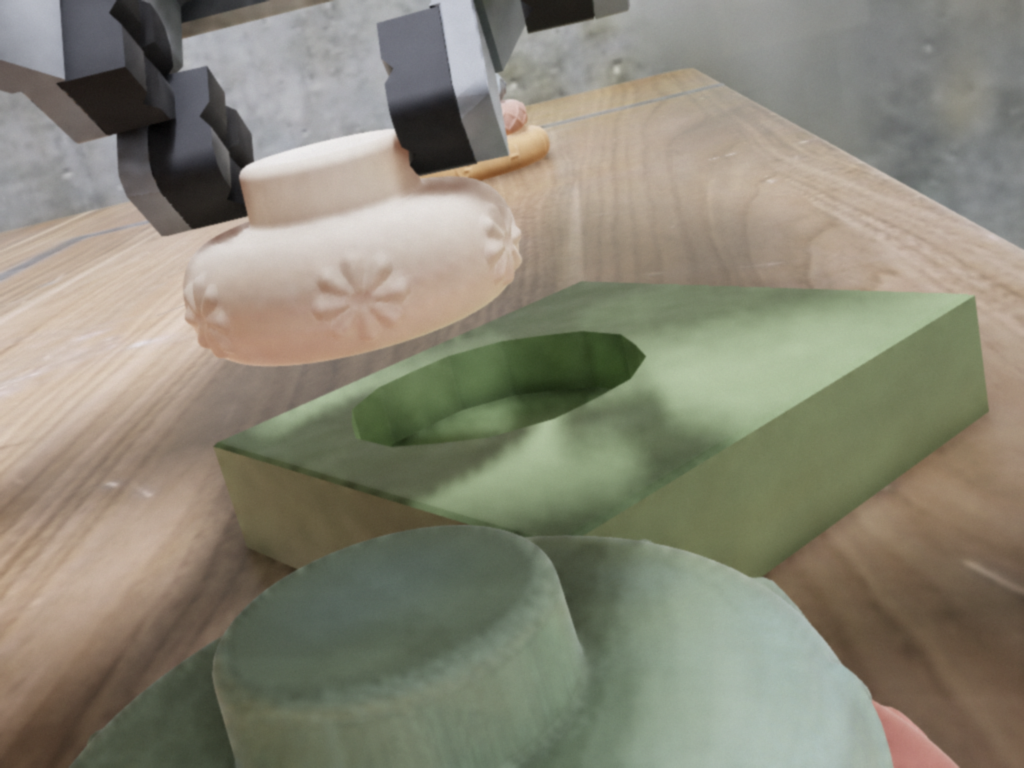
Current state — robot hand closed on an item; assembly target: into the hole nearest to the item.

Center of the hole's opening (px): (495, 383)
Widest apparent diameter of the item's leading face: 299 px
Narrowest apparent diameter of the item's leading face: 68 px
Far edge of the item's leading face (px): (365, 288)
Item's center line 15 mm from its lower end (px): (342, 226)
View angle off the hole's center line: 73°
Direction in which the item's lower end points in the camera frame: [0.22, 0.93, 0.31]
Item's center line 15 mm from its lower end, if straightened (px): (341, 226)
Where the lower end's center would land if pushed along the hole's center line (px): (402, 443)
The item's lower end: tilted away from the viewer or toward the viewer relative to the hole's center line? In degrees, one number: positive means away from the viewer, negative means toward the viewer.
1
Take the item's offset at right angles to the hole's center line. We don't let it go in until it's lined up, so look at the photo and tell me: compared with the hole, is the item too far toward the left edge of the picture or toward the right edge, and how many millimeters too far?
Toward the left edge, 18 mm
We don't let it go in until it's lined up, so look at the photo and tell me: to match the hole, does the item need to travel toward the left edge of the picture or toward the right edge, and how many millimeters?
Toward the right edge, 18 mm
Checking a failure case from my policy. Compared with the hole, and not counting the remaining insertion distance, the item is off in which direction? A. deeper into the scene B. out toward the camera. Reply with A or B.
B
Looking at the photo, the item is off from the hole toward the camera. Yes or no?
Yes
